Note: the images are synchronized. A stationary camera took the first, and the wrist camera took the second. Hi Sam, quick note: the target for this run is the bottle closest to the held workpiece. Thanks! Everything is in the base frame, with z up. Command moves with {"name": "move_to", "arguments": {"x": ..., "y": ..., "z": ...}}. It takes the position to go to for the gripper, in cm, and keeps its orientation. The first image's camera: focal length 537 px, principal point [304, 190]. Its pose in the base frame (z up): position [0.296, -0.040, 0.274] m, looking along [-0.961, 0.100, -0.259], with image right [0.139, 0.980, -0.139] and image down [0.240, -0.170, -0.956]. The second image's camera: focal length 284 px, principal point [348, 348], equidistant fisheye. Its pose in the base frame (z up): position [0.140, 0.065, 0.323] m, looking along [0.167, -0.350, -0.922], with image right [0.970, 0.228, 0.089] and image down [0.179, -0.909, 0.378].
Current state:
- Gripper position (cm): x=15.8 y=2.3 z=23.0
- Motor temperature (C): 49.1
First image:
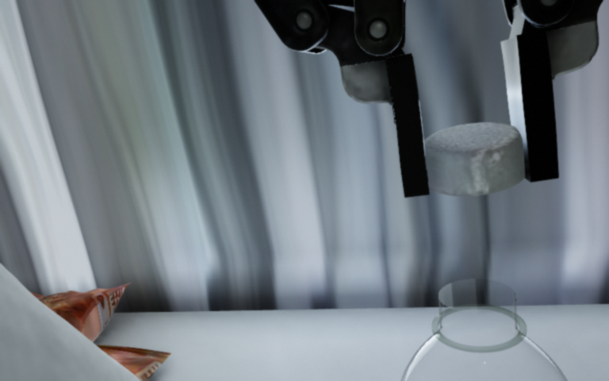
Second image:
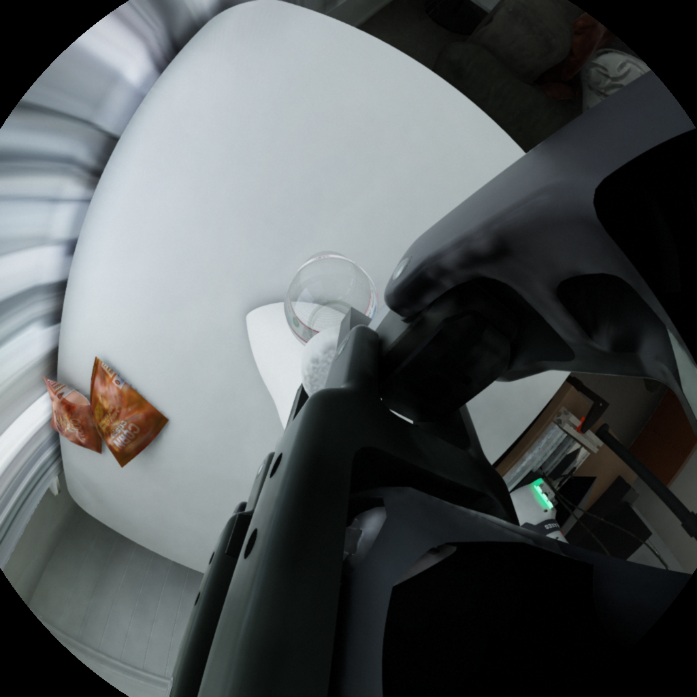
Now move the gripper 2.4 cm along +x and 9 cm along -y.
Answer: {"name": "move_to", "arguments": {"x": 18.2, "y": -6.7, "z": 23.0}}

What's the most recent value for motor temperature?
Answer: 49.1 C
